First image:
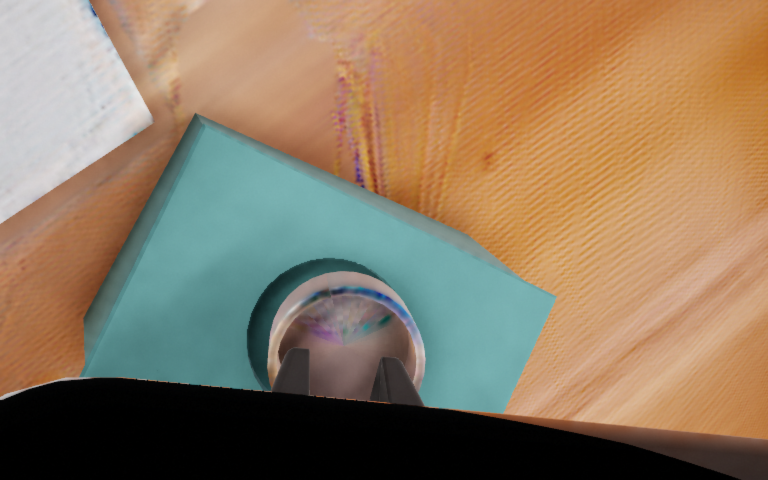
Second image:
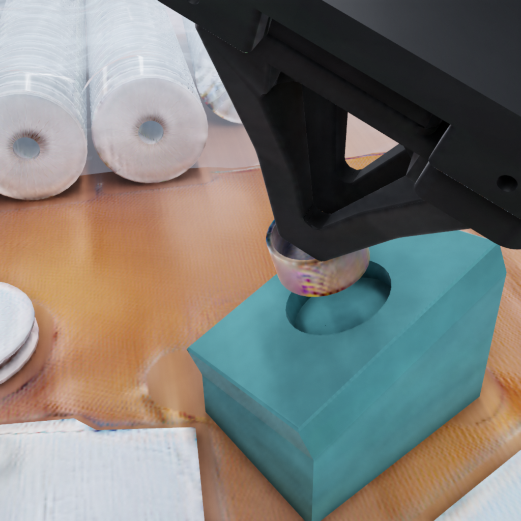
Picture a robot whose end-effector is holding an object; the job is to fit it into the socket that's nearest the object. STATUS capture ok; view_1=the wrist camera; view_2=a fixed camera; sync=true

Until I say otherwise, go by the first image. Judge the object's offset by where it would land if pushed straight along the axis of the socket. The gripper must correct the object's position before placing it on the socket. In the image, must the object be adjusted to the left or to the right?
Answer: To the left
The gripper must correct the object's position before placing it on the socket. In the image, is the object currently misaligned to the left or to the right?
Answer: To the right
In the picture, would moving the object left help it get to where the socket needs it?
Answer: Yes
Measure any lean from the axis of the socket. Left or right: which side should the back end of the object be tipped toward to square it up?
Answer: Right
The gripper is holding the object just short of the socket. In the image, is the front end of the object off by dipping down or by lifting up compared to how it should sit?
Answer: up
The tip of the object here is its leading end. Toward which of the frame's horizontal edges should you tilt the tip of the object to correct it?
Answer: Toward the bottom edge
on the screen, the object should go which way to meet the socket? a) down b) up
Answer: a
